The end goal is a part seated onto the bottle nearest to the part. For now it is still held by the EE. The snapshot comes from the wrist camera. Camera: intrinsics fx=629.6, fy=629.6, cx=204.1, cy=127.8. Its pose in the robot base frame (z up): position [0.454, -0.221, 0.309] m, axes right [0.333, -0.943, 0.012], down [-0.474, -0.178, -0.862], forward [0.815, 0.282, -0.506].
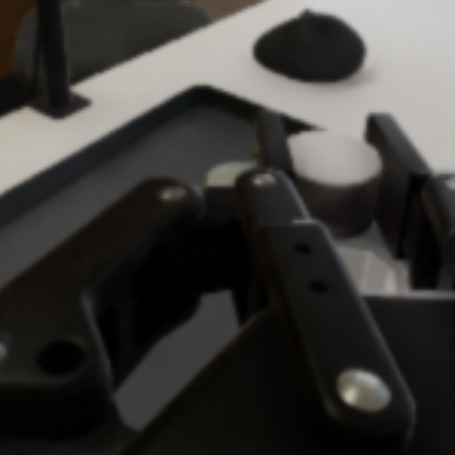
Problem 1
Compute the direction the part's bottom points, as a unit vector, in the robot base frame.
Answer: [0.00, 0.01, -1.00]
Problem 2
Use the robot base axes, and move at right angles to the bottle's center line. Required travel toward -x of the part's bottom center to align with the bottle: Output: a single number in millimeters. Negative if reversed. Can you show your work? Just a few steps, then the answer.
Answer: Move to the right ≈ 10.2 mm, along [0.06, -1.00, 0.00]
Move away from the viewer ≈ -11.8 mm, along [1.00, 0.06, 0.00]
x: 10.2 × 0.06 + -11.8 × 1.0 = -11.2 mm
Answer: +11.2
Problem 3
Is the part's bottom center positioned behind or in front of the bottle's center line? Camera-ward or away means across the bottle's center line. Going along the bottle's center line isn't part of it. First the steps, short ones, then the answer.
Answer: Bottom at [322, 207], bottle at [353, 275]
Gap along the axis ≈ 10.3 mm
Pushed straight on, it lands at [318, 237]
Its miss has a component of 30.0 px away from the viewer
Scale that way ≈ 2.55 px/mm
Offset = 30.0 / 2.55 = 11.8 mm
Answer: behind
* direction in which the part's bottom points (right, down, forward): [-0.03, 0.86, 0.51]
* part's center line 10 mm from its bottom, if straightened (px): [327, 175]
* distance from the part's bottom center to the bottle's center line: 15.6 mm
